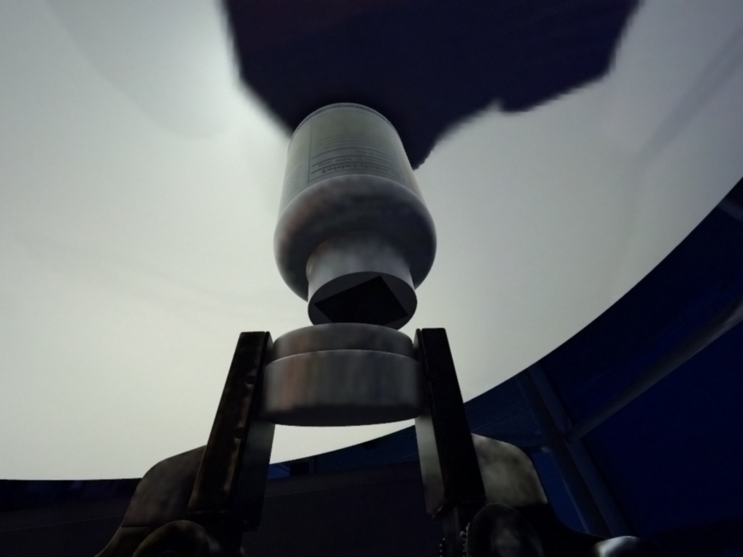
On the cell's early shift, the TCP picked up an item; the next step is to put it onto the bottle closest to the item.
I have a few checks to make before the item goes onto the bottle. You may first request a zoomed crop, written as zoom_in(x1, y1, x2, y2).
zoom_in(240, 220, 480, 460)
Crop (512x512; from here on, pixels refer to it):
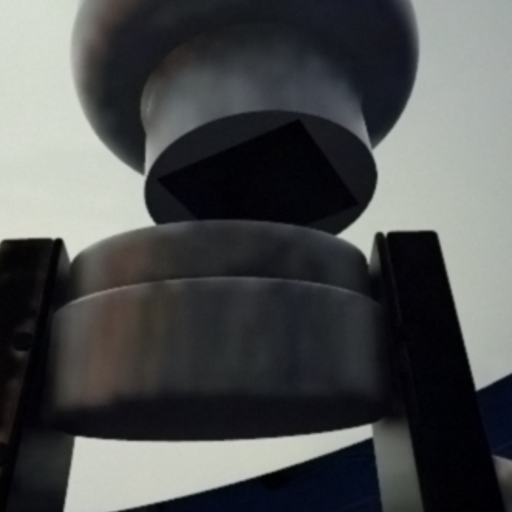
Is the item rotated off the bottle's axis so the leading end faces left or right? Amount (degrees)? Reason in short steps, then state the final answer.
Leading end at x=221, y=275
10 mm back along its center line: x=221, y=358
If it were straight, that would be at x=225, y=351
The difference has a component of 5.6 px left
At about 8.69 px/mm, that's 5.6 / 8.69 = 0.6 mm
Its rear end leans asin(0.6 / 10) = 3° that way, so its leading end points right
=> 3° right
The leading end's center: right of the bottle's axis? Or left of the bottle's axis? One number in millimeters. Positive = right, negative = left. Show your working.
Leading end at x=221, y=275, bottle at x=262, y=193
Gap along the axis ≈ 12.3 mm
Pushed straight on, it lands at x=217, y=197
Its miss has a component of 45.2 px left
Scale that way ≈ 7.33 px/mm
Offset = 45.2 / 7.33 = 6.2 mm
=> -6.2
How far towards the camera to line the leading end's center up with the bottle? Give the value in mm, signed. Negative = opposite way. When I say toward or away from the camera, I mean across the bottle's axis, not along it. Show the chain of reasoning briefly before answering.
Leading end at x=221, y=275, bottle at x=262, y=193
Gap along the axis ≈ 12.3 mm
Pushed straight on, it lands at x=217, y=197
Its miss has a component of 0.3 px farther from the camera
Scale that way ≈ 4.56 px/mm
Offset = 0.3 / 4.56 = 0.1 mm
=> +0.1
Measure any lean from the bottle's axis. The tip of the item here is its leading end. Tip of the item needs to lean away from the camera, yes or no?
Yes
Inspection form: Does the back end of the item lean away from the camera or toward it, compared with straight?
The back end leans 14° away from the camera.
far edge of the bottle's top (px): x=265, y=258
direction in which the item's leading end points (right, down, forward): [-0.04, -0.87, 0.50]
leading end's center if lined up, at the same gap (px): x=271, y=270
